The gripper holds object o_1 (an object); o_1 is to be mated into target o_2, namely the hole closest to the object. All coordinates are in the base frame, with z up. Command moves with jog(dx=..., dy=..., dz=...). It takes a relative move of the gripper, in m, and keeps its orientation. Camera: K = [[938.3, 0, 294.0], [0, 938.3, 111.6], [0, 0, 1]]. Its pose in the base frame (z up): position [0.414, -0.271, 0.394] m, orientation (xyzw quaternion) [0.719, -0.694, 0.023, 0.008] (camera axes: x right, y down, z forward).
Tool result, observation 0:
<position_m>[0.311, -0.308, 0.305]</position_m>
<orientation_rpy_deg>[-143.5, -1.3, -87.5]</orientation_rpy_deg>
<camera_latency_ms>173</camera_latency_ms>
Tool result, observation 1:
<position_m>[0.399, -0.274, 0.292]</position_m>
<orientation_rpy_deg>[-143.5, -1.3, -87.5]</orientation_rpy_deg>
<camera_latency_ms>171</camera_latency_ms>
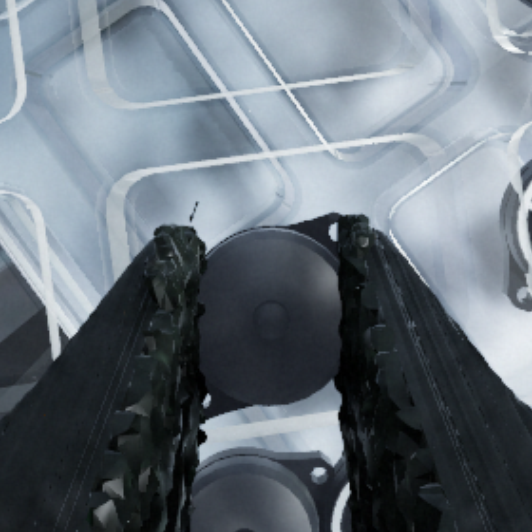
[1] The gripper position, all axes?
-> [0.399, -0.274, 0.292]

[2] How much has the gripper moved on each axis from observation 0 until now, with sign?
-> [0.088, 0.034, -0.013]

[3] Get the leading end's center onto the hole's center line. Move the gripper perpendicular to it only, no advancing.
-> jog(dx=0.005, dy=-0.002, dz=0.000)

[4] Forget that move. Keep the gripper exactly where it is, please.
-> jog(dx=0.000, dy=0.000, dz=0.000)
